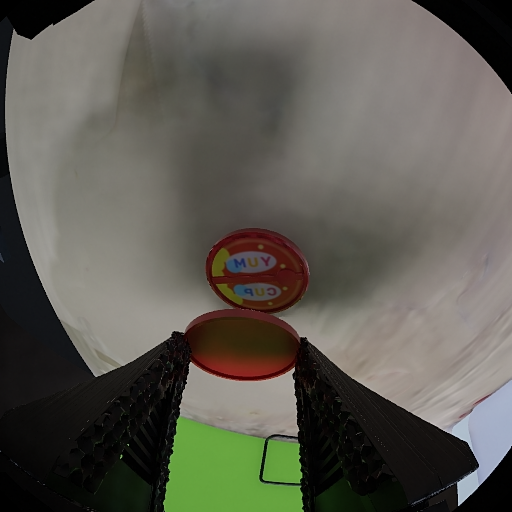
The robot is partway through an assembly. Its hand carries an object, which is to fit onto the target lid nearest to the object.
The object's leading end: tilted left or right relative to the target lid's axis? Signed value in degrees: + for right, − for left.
-6
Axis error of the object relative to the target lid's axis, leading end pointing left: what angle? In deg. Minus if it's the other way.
+6
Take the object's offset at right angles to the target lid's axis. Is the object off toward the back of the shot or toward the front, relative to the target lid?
Toward the back
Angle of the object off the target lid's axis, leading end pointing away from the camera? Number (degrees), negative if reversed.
+1
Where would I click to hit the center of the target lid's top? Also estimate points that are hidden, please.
(255,279)
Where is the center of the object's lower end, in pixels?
(241,347)
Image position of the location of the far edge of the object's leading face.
(235,372)
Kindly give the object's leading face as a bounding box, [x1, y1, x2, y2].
[184, 307, 301, 373]
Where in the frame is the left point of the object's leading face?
(184,337)
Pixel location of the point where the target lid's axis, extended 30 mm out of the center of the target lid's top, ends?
(243,330)
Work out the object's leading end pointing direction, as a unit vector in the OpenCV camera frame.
[0.04, -0.56, 0.83]
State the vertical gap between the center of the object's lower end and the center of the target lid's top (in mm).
29.0 mm
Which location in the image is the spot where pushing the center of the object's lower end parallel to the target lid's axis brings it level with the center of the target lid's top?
(252,300)
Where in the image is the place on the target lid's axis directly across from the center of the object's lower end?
(244,327)
